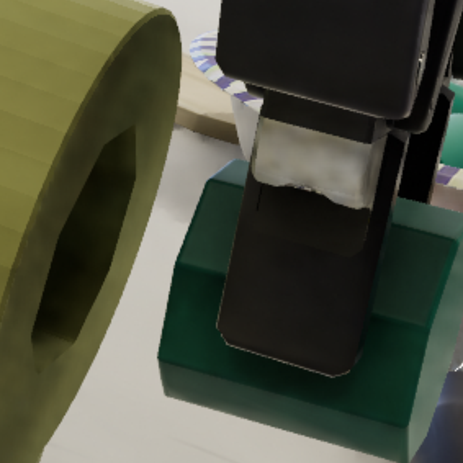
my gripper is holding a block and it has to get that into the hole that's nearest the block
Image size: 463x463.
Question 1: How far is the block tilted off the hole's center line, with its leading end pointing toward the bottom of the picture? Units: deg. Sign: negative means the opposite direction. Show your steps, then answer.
Leading end at x=196, y=279
30 mm back along its center line: x=379, y=328
If it were straight, that would be at x=374, y=345
The difference has a component of 17.5 px toward the top of the picture
At about 6.44 px/mm, that's 17.5 / 6.44 = 2.7 mm
Its back end leans asin(2.7 / 30) = 5° that way, so its leading end points toward the bottom of the picture
So: 5

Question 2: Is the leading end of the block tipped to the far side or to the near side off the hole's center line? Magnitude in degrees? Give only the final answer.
far side, 2 deg

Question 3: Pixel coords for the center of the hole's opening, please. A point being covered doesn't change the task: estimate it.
x=85, y=253

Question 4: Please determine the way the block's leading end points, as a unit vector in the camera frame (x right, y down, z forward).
[-0.93, -0.24, 0.26]

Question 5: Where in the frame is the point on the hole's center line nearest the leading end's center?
x=191, y=292

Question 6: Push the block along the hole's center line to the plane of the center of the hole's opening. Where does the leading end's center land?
x=89, y=240

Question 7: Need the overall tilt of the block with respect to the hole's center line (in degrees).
6 deg

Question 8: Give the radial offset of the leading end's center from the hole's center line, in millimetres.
2.2 mm
